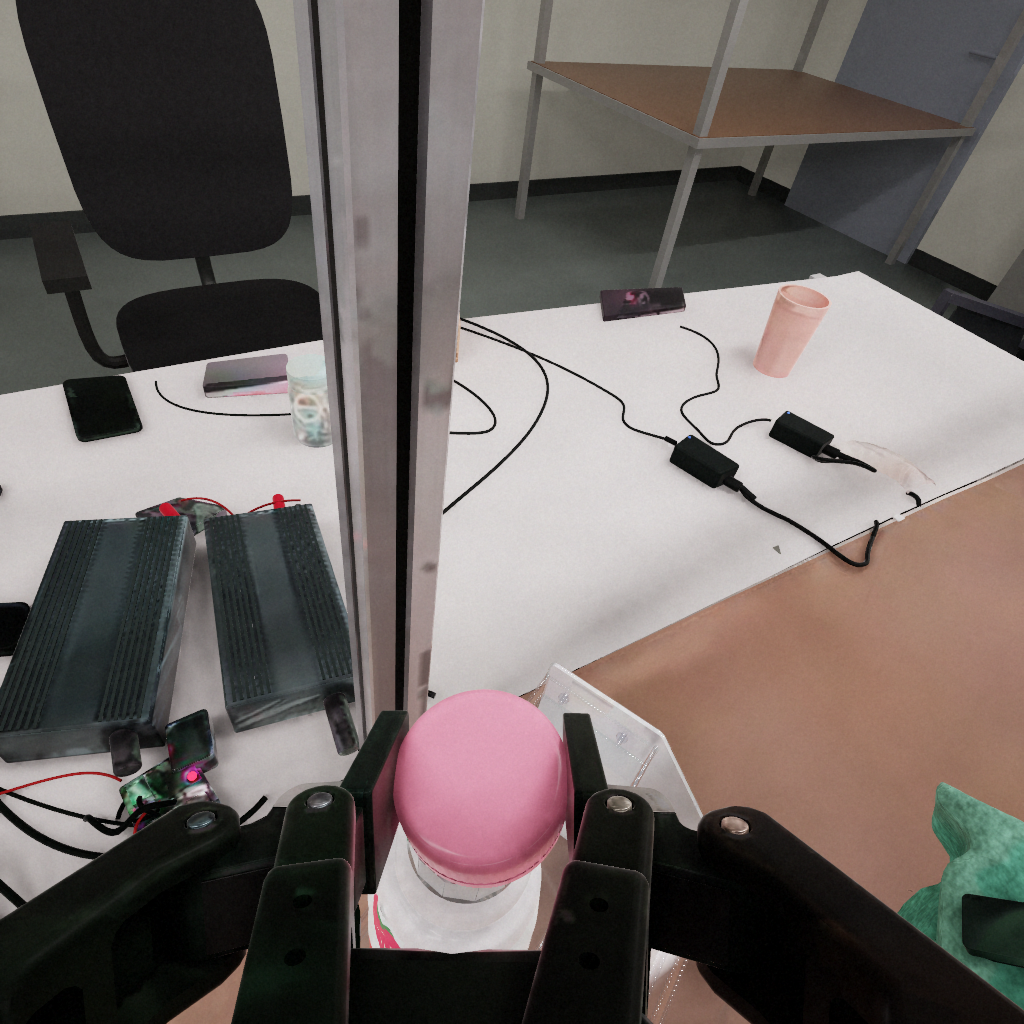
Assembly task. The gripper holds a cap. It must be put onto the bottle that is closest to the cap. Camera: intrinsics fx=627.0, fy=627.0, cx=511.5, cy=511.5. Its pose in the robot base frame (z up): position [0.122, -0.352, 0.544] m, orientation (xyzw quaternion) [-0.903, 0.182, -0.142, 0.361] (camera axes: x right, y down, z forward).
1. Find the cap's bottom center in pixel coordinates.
[484, 792]

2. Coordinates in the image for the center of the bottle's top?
[471, 817]

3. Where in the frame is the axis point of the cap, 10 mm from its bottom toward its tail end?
[482, 779]

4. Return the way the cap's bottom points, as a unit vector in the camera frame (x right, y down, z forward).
[0.01, 0.64, 0.77]

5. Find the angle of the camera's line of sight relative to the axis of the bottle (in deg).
19.5

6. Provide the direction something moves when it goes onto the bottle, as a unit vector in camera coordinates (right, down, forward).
[-0.12, 0.70, 0.70]

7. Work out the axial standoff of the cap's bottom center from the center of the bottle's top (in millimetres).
29.2

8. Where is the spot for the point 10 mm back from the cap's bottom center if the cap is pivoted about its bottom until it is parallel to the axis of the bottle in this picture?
[488, 775]

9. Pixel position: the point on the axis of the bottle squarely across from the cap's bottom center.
[480, 774]

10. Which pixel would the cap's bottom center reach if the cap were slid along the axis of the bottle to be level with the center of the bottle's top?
[474, 834]

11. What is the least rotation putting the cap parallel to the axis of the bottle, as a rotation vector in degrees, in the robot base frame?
[-1, 9, 0]

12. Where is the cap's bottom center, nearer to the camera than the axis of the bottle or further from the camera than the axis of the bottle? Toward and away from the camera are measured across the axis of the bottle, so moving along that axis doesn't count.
nearer

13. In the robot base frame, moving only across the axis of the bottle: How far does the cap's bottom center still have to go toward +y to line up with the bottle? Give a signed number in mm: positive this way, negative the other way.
4.2

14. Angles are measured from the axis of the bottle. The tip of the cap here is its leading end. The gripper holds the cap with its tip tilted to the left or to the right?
The tip is tilted to the right.

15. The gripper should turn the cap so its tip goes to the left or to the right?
So the tip goes to the left.

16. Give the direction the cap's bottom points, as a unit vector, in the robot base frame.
[0.16, 0.02, -0.99]

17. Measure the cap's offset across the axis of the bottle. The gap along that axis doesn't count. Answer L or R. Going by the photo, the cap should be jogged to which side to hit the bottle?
L

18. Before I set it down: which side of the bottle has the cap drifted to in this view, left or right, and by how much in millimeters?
Right, 1.8 millimeters

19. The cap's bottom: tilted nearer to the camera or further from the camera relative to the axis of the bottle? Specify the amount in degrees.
6.8 deg further

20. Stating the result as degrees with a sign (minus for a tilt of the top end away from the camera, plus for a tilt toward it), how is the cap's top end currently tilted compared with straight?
+6.8°
